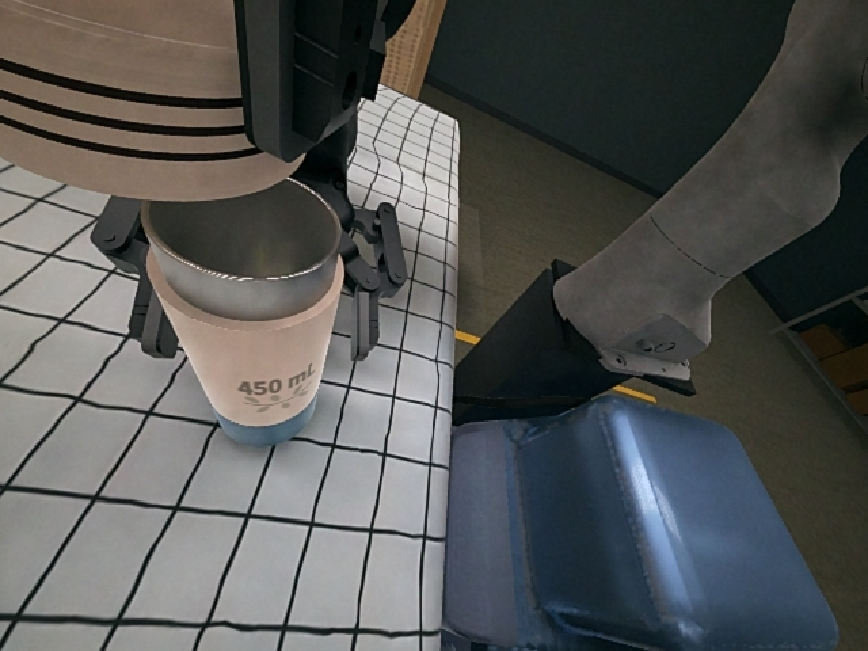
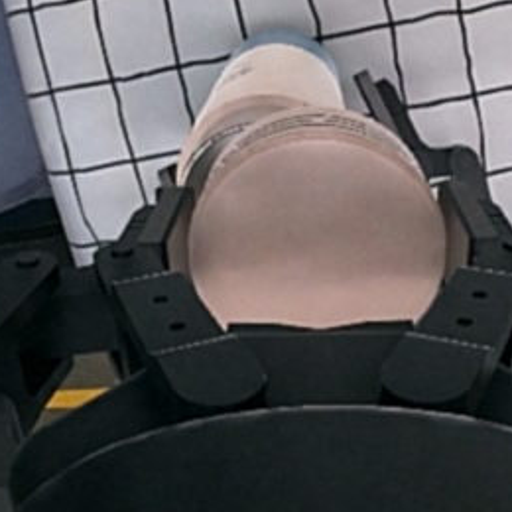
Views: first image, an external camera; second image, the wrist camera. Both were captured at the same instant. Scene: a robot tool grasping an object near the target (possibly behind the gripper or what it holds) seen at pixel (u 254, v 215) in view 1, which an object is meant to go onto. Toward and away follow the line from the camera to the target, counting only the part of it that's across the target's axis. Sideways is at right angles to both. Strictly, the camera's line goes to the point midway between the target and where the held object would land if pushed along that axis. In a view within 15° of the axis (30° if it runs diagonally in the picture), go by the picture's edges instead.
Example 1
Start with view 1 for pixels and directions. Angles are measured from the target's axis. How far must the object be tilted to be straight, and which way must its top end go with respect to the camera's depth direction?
2 degrees, top end away from the camera
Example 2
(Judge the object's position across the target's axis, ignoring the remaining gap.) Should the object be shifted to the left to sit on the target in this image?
No
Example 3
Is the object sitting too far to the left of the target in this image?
Yes
